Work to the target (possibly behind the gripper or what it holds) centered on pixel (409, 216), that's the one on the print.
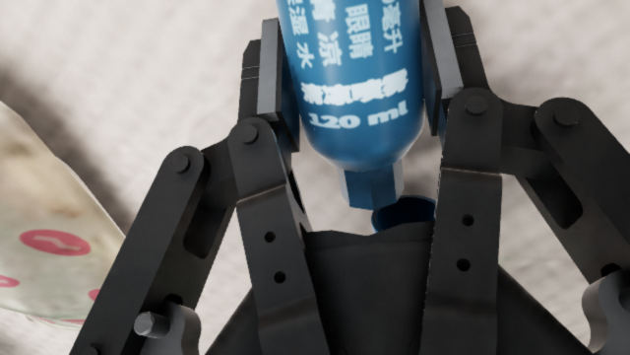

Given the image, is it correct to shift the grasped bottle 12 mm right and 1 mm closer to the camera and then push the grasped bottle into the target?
Yes. It's already straight, so go ahead.
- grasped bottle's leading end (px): (372, 192)
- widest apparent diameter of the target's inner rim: 66 px
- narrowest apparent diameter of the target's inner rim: 40 px
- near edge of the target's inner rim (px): (412, 237)
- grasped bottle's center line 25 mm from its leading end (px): (364, 130)
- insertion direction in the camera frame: [0.16, 0.84, 0.52]
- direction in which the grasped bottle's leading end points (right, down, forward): [0.18, 0.83, 0.52]
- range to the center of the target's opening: 15.9 cm
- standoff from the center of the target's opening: 11 mm
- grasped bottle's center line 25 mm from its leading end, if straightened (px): (365, 129)
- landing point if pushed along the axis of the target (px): (375, 216)
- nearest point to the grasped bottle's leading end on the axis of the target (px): (408, 191)
